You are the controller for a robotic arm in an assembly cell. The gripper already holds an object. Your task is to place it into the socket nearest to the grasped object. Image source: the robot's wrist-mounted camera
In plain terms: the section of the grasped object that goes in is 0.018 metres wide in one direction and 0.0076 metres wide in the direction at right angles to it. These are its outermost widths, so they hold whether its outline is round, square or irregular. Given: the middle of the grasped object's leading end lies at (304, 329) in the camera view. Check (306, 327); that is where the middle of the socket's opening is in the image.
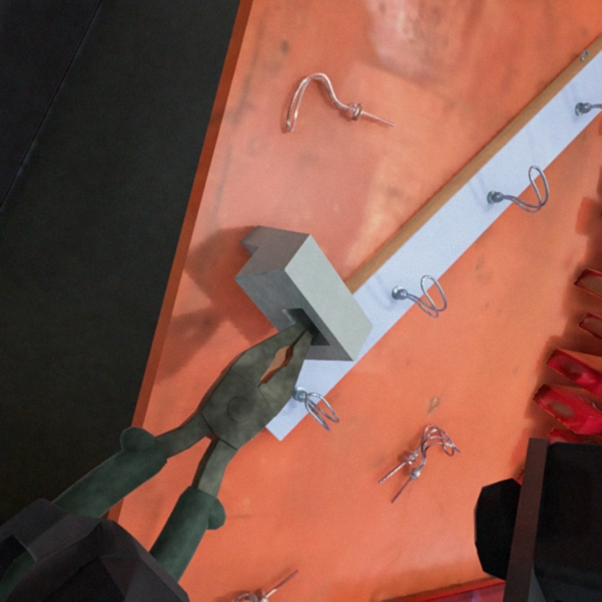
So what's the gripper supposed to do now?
Tilt the object's rear end 8 deg right, pivoting on its leading end. Roll it 19 deg clockwise, as seen from its rear end. Then guide it straight in.
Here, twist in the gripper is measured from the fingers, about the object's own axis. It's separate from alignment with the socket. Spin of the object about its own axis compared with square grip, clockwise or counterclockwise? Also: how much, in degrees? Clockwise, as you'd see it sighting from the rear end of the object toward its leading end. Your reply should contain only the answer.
19 deg counterclockwise
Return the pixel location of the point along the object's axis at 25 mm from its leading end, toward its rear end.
(266, 372)
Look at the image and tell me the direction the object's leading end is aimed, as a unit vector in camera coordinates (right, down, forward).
[0.57, -0.62, 0.54]
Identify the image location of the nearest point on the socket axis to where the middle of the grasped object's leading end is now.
(304, 330)
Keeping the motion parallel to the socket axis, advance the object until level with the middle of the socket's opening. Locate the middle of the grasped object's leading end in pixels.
(305, 327)
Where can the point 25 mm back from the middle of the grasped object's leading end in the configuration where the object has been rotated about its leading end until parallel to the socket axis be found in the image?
(273, 378)
